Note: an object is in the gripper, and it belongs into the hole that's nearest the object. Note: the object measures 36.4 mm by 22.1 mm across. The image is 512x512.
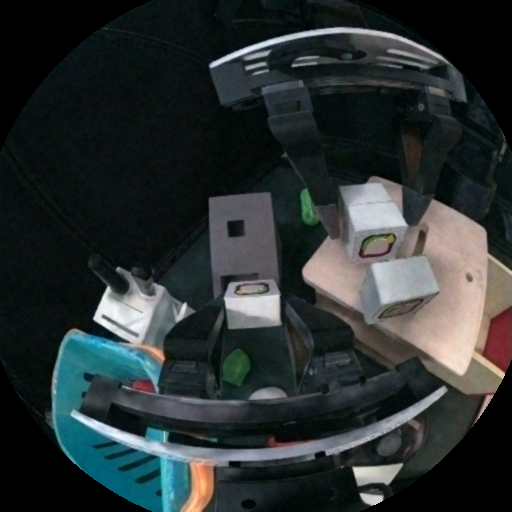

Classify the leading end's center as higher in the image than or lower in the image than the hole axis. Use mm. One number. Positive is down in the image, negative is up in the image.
+3
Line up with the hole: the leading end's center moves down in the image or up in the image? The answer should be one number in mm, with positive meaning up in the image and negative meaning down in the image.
+3
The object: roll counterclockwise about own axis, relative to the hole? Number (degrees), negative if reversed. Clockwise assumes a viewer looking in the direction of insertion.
-1
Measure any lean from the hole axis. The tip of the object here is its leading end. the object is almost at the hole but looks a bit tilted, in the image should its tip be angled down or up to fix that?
its tip should be angled down.
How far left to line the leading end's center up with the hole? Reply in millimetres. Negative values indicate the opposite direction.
+13
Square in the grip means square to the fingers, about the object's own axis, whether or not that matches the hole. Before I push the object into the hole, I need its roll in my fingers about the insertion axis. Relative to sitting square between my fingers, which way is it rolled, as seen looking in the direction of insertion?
Counterclockwise
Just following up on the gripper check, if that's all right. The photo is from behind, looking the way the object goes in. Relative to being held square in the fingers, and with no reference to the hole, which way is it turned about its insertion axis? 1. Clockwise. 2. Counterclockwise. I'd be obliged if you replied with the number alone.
2
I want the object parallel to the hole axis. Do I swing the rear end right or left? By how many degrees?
Left, 1°
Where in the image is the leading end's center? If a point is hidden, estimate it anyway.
(252, 293)
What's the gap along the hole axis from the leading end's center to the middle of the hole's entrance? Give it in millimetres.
Unclear when looking along the axis: roughly 28 to 49 mm. A side view would help.
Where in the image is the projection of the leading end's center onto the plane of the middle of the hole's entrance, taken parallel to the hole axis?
(253, 289)
